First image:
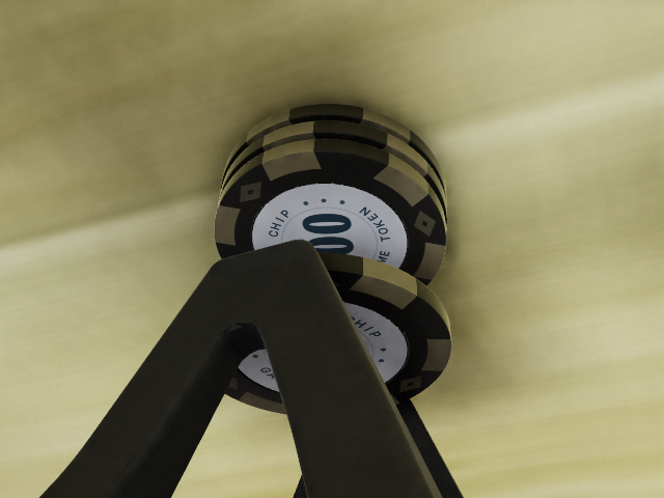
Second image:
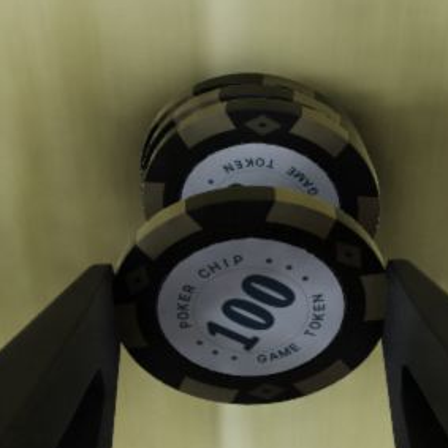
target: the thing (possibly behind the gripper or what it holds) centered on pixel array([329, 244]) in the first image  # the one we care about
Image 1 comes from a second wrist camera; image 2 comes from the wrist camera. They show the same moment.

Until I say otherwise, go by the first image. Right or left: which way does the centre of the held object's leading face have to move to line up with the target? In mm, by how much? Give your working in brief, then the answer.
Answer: Leading end at (319, 335), target at (329, 244)
Gap along the axis ≈ 20.3 mm
Pushed straight on, it lands at (328, 244)
Its miss has a component of 1.2 px left
Scale that way ≈ 5.78 px/mm
Offset = 1.2 / 5.78 = 0.2 mm
=> Right, 0.2 mm
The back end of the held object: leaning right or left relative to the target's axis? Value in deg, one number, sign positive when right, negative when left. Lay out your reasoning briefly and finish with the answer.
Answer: Leading end at (319, 335)
10 mm back along its center line: (317, 392)
If it were straight, that would be at (314, 388)
The difference has a component of 4.1 px right
At about 6.85 px/mm, that's 4.1 / 6.85 = 0.6 mm
Its back end leans asin(0.6 / 10) = 3° that way, so its leading end points left
=> 3
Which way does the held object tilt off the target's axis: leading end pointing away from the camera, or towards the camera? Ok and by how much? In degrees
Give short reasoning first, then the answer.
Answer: If it were straight, the held object would be seen about 51° from end-on
It's seen about 56° from end-on
Its back end leans 56 - 51 = 5° away from the camera, so its leading end points towards the camera
=> Towards, 5°
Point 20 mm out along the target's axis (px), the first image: (320, 333)
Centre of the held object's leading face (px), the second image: (250, 296)
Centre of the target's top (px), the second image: (259, 210)
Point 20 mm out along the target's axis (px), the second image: (250, 293)
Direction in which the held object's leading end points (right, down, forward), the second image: [-0.01, -0.53, 0.85]
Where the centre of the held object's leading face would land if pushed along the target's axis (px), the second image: (260, 211)
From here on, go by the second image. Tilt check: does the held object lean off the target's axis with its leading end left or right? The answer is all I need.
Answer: Left
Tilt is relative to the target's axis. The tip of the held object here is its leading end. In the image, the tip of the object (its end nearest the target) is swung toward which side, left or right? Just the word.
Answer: left
